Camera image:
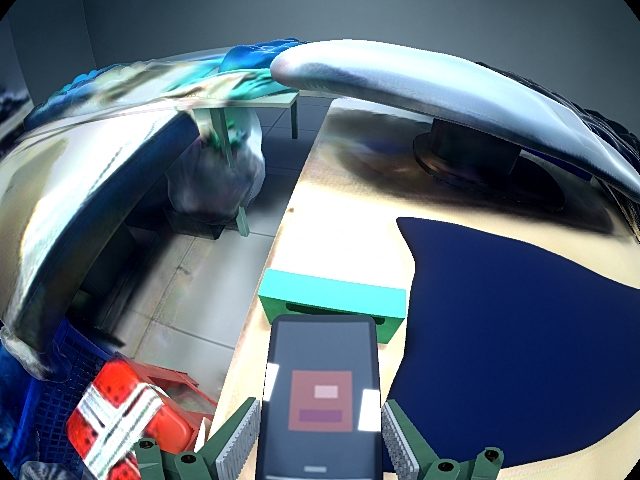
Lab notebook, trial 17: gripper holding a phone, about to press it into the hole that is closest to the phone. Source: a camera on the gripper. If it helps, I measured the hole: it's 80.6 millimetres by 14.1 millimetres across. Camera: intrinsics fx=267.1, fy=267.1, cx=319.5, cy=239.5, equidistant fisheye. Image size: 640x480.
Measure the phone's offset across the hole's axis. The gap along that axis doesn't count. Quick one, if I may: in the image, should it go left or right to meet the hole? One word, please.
right
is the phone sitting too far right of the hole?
no
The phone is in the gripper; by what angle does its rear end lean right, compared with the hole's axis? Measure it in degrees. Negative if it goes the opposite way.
9
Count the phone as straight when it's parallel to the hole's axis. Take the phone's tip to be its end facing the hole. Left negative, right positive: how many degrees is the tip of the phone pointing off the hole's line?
-9°
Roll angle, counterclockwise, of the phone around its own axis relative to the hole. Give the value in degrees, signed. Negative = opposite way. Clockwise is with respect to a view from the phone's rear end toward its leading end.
3
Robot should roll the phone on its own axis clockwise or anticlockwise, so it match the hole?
clockwise
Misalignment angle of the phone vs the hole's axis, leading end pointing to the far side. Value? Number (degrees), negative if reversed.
3
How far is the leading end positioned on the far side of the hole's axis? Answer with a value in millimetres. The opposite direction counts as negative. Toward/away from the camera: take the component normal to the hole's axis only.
-14.6
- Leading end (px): [323, 315]
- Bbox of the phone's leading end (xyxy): [278, 312, 369, 317]
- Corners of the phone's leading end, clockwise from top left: [278, 312], [369, 312], [368, 317], [279, 317]
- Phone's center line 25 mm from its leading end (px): [322, 347]
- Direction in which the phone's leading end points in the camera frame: [0.03, -0.72, 0.69]
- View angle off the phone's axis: 63°
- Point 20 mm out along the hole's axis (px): [330, 337]
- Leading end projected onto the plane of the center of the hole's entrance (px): [325, 305]
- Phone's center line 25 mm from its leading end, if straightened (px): [317, 347]
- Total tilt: 9°
